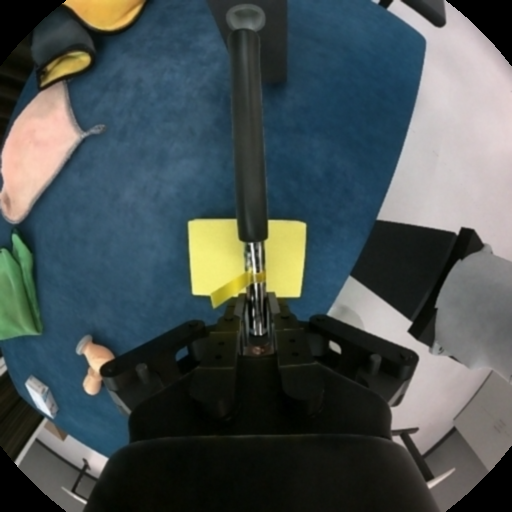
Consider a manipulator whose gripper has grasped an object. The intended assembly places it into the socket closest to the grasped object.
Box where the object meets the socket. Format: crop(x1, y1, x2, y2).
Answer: crop(120, 0, 310, 190)
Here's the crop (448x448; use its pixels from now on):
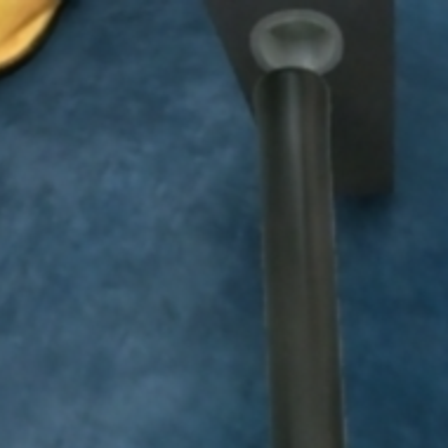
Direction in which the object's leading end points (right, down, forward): [-0.05, -0.95, -0.31]
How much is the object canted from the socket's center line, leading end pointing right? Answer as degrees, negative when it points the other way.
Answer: 0
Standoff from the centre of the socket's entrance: 19.4 mm
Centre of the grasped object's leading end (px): (291, 88)
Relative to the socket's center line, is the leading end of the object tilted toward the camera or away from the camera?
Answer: Toward
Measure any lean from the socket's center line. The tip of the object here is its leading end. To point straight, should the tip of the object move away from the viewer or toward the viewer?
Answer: away
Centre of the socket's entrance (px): (297, 45)
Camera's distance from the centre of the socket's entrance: 17.2 cm
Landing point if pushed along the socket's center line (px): (290, 46)
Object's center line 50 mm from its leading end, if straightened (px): (296, 234)
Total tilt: 6 degrees
